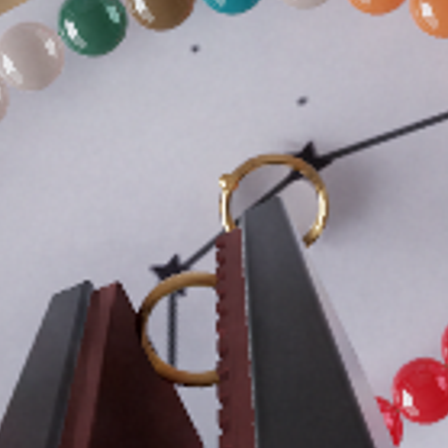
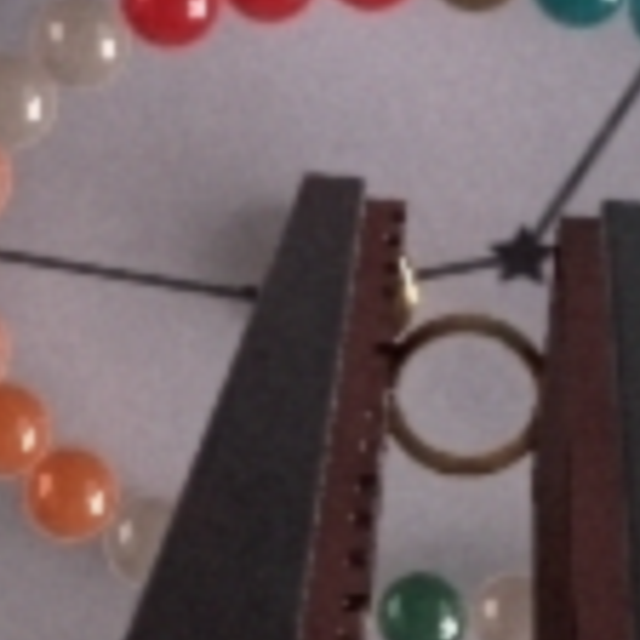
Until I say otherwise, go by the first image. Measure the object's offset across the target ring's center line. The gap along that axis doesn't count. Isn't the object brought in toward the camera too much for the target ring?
No

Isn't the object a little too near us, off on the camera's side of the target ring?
No

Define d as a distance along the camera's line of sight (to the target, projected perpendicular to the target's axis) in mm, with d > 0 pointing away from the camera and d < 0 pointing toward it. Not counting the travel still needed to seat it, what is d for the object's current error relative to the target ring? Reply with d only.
5.9

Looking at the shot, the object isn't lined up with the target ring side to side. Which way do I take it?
Right

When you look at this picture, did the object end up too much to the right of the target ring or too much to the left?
left

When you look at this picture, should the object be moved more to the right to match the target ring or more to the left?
right
